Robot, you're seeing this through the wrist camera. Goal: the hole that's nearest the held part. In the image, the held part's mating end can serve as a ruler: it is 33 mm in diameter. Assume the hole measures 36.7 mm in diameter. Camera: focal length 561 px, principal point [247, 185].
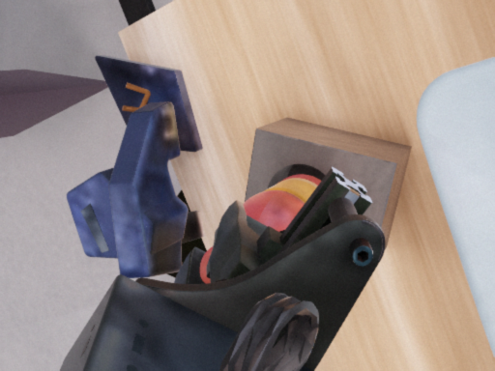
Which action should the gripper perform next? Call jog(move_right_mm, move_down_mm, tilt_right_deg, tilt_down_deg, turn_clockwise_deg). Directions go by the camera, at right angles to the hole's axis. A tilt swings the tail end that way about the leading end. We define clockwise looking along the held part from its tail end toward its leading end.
jog(-2.3, -2.2, -6, 5, 0)

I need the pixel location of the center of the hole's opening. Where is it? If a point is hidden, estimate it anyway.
[300, 200]

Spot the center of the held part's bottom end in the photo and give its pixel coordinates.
[303, 207]

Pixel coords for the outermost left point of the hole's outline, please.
[266, 196]

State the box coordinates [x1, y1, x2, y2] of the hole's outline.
[266, 164, 337, 235]

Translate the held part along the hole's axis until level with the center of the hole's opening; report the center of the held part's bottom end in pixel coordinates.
[305, 205]

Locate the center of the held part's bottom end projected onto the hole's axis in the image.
[298, 202]

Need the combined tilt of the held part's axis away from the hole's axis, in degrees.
7.7 degrees
